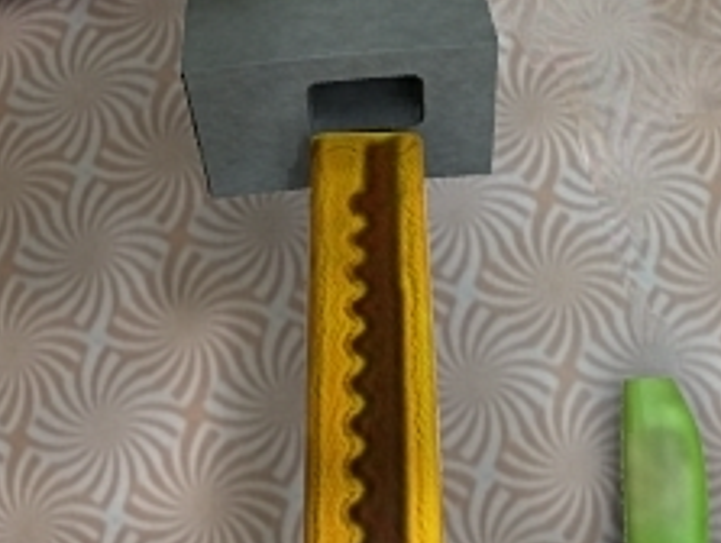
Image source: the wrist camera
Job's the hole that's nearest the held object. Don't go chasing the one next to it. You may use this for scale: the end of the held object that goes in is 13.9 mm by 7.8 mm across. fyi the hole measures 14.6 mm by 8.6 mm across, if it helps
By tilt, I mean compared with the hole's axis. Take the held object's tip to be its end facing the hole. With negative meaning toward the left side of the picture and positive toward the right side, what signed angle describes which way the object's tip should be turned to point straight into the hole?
-4°
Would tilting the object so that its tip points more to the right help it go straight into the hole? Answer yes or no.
no
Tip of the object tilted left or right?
Right
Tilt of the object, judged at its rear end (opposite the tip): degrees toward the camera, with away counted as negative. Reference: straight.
-3°
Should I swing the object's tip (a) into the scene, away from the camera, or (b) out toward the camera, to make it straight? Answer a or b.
a
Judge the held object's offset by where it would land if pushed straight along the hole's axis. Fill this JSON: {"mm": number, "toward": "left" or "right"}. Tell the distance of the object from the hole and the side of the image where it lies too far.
{"mm": 0.6, "toward": "left"}
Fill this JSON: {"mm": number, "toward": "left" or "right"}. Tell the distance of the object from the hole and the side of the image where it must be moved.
{"mm": 0.6, "toward": "right"}
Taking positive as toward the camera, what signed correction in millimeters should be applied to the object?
+5.3 mm
